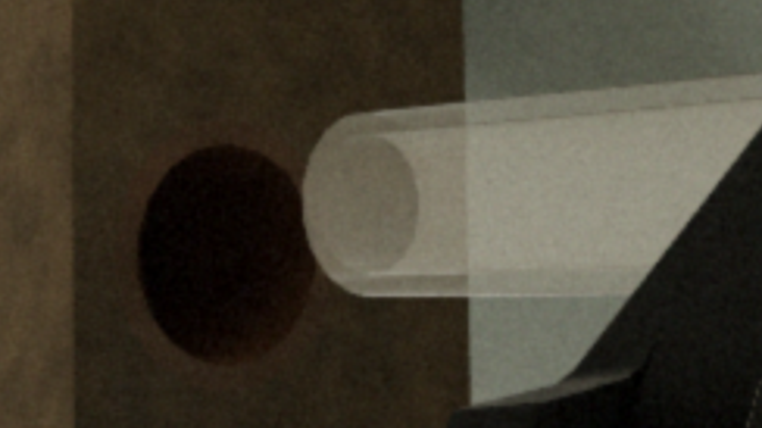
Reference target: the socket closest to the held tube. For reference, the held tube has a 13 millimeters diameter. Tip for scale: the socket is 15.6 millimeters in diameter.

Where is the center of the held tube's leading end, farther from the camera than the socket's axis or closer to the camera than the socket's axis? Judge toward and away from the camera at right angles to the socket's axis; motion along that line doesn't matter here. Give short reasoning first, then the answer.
Leading end at [370, 204], socket at [230, 254]
Gap along the axis ≈ 7.2 mm
Pushed straight in, it lands at [305, 207]
Its miss has a component of 76.5 px farther from the camera
Scale that way ≈ 11.04 px/mm
Offset = 76.5 / 11.04 = 6.9 mm
Answer: farther

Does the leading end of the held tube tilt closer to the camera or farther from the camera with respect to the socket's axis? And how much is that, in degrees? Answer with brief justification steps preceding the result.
Leading end at [370, 204]
20 mm back along its center line: [593, 191]
If it were straight, that would be at [581, 191]
The difference has a component of 11.9 px farther from the camera
At about 10.62 px/mm, that's 11.9 / 10.62 = 1.1 mm
Its rear end leans asin(1.1 / 20) = 3° that way, so its leading end points closer to the camera
Answer: closer, 3 deg

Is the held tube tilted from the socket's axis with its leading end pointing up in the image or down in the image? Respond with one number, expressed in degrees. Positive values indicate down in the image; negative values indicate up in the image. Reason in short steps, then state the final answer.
Leading end at [370, 204]
20 mm back along its center line: [593, 191]
If it were straight, that would be at [581, 191]
The difference has a component of 0.1 px up in the image
At about 15.92 px/mm, that's 0.1 / 15.92 = 0.0 mm
Its rear end leans asin(0.0 / 20) = 0° that way
Answer: 0

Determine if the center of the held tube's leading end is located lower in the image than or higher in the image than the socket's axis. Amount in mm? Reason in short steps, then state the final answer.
Leading end at [370, 204], socket at [230, 254]
Gap along the axis ≈ 7.2 mm
Pushed straight in, it lands at [305, 207]
Its miss has a component of 43.4 px up in the image
Scale that way ≈ 14.0 px/mm
Offset = 43.4 / 14.0 = 3.1 mm
Answer: higher, 3.1 mm
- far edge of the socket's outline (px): [316, 249]
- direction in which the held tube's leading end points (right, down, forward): [-0.75, 0.06, 0.66]
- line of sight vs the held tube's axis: 45 deg
